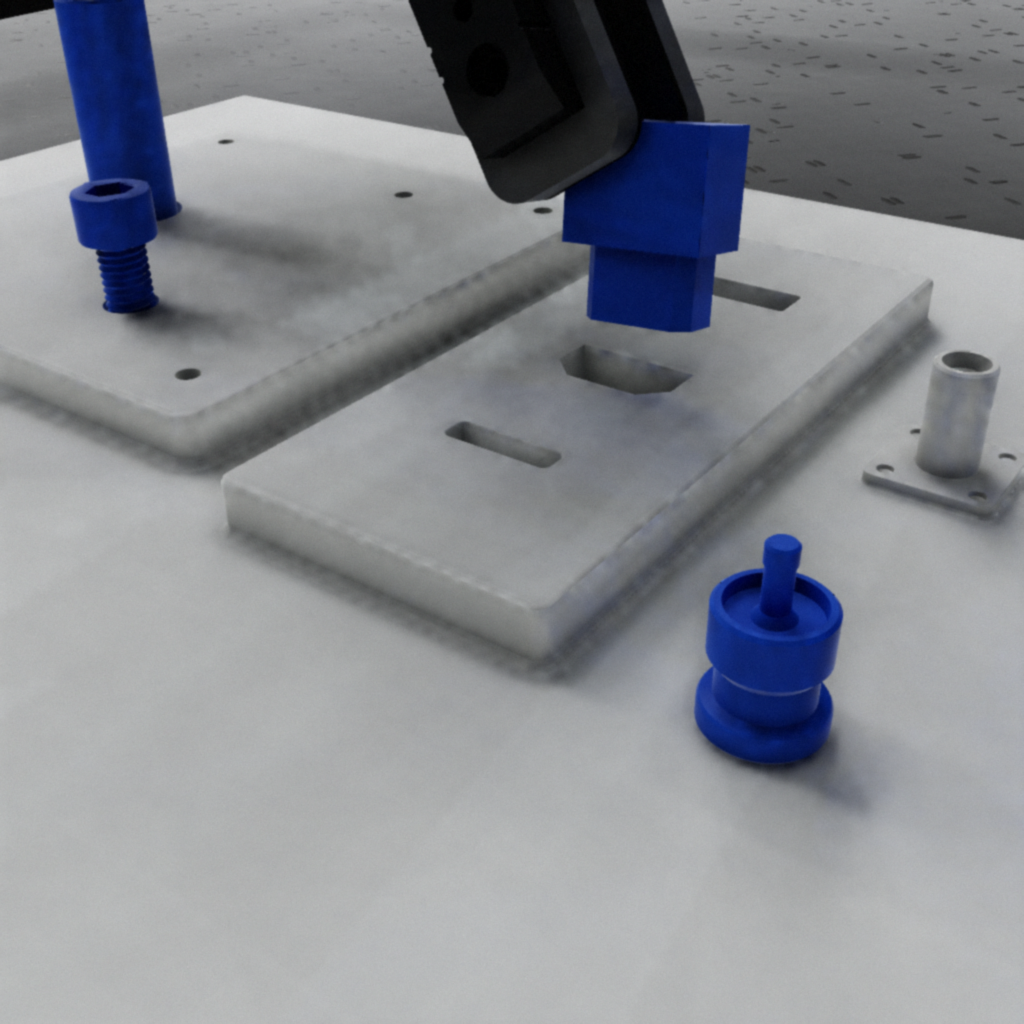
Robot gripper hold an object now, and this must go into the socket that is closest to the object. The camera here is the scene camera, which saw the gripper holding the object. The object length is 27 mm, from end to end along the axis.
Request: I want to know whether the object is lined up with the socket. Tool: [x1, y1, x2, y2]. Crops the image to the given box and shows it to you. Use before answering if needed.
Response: [410, 0, 910, 500]
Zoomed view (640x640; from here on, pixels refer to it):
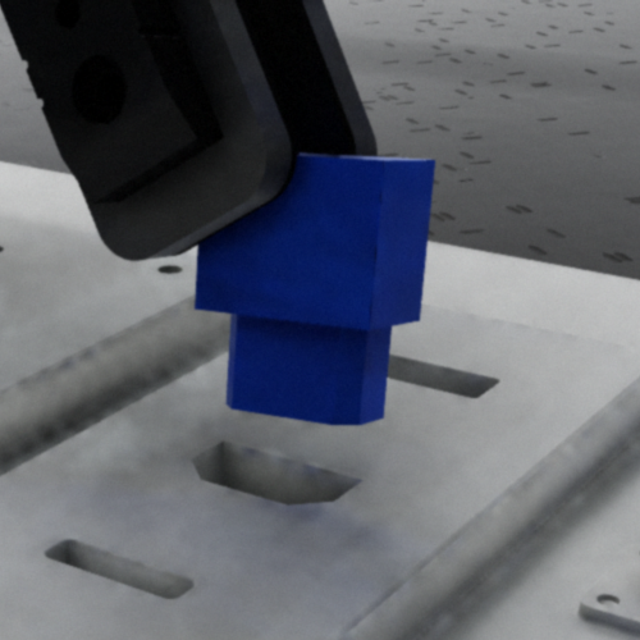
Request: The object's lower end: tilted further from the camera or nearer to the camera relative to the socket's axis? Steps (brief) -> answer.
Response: If it were straight, the object would be seen about 67° from end-on
It's seen about 80° from end-on
Its back end leans 80 - 67 = 13° further from the camera, so its lower end points nearer to the camera
So: Nearer
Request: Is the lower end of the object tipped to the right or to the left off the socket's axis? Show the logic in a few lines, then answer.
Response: Lower end at x=299, y=412
20 mm back along its center line: x=313, y=222
If it were straight, that would be at x=307, y=229
The difference has a component of 5.5 px to the right
At about 9.73 px/mm, that's 5.5 / 9.73 = 0.6 mm
Its back end leans asin(0.6 / 20) = 2° that way, so its lower end points to the left
So: Left
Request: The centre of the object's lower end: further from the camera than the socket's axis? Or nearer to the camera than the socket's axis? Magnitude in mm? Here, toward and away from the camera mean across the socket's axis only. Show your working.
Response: Lower end at x=299, y=412, socket at x=268, y=474
Gap along the axis ≈ 8.4 mm
Pushed straight in, it lands at x=295, y=482
Its miss has a component of 7.2 px nearer to the camera
Scale that way ≈ 3.83 px/mm
Offset = 7.2 / 3.83 = 1.9 mm
So: 1.9 mm nearer
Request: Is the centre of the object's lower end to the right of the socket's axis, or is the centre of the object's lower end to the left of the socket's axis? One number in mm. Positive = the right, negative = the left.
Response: 3.1
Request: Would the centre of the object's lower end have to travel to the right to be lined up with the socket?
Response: No
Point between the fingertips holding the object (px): x=228, y=156
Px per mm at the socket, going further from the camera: 3.8
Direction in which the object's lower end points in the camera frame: [-0.04, 0.94, 0.33]
